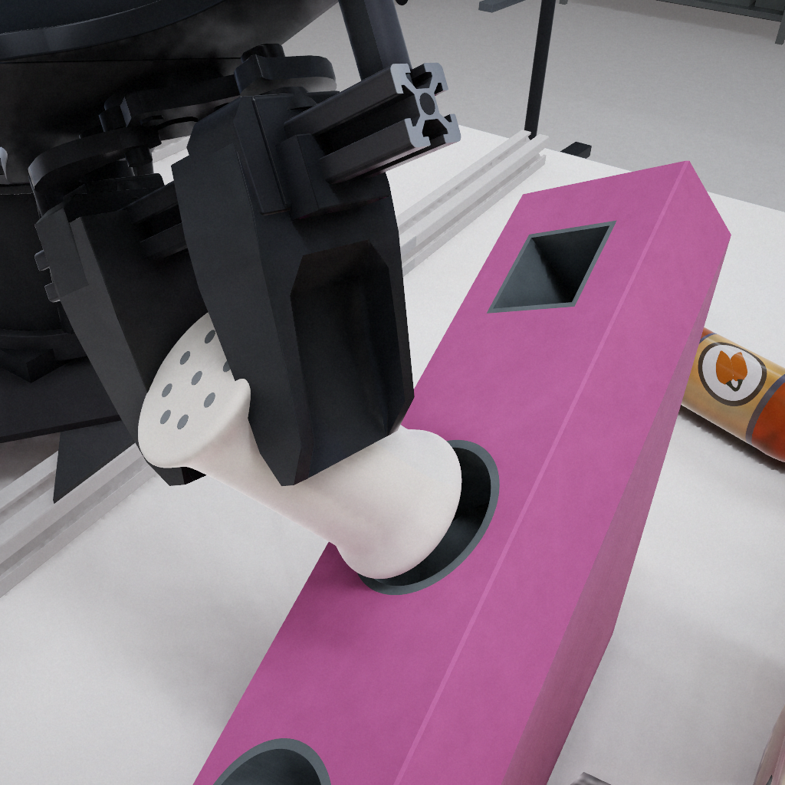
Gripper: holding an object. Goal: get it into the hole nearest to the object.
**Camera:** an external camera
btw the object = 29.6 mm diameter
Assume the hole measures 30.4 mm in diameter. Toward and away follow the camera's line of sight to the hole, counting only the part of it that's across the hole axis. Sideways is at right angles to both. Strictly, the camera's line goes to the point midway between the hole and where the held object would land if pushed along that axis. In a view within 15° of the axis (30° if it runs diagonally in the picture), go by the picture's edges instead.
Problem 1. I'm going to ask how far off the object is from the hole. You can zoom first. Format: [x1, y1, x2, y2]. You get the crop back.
[110, 200, 590, 680]
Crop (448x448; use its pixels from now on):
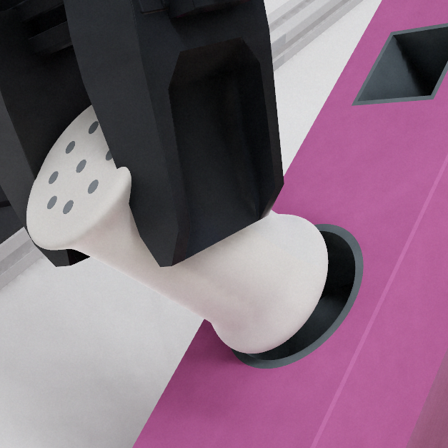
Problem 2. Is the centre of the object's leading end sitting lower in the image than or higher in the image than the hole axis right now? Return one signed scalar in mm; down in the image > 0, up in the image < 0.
2
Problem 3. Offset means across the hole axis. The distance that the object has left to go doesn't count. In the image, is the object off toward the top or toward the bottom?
Bottom
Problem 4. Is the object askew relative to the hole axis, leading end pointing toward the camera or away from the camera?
Away
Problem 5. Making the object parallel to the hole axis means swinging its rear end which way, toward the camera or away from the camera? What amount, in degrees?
Away, 4 degrees
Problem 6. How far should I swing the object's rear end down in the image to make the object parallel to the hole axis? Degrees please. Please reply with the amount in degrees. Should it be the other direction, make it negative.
-8
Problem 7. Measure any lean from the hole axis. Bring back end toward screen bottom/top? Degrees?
Toward screen top, 8°
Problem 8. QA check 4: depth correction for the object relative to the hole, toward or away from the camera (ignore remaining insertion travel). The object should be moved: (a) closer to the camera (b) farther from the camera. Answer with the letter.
a
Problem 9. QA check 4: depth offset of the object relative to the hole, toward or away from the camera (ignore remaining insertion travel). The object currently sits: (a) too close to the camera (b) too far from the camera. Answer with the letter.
b
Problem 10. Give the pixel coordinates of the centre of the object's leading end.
(271, 284)
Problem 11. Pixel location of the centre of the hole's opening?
(291, 292)
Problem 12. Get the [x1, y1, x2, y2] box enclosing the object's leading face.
[217, 219, 330, 355]
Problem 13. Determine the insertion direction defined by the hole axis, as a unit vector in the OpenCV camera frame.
[0.60, 0.60, 0.53]
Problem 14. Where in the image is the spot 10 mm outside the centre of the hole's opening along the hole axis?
(262, 266)
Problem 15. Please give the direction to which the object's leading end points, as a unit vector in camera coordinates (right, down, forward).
[0.65, 0.48, 0.59]
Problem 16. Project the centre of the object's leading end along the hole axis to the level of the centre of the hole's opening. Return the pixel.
(283, 295)
